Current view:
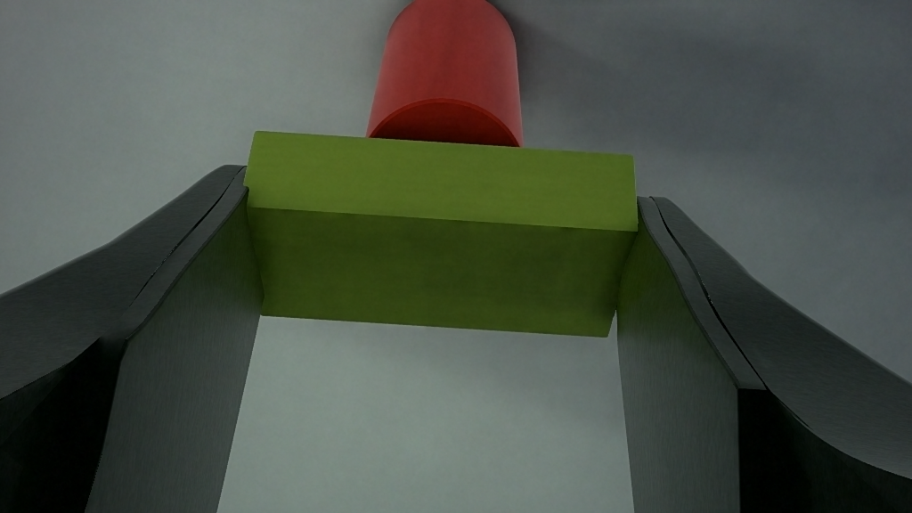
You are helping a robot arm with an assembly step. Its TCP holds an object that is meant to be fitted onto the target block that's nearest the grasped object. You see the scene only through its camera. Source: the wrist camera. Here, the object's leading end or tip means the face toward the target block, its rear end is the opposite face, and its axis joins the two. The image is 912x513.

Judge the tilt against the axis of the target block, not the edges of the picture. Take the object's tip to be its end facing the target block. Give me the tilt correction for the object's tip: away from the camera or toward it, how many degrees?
Away from the camera, 23°
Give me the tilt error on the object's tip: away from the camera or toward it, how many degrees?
Toward the camera, 23°
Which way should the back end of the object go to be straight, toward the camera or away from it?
Toward the camera, by 23°.
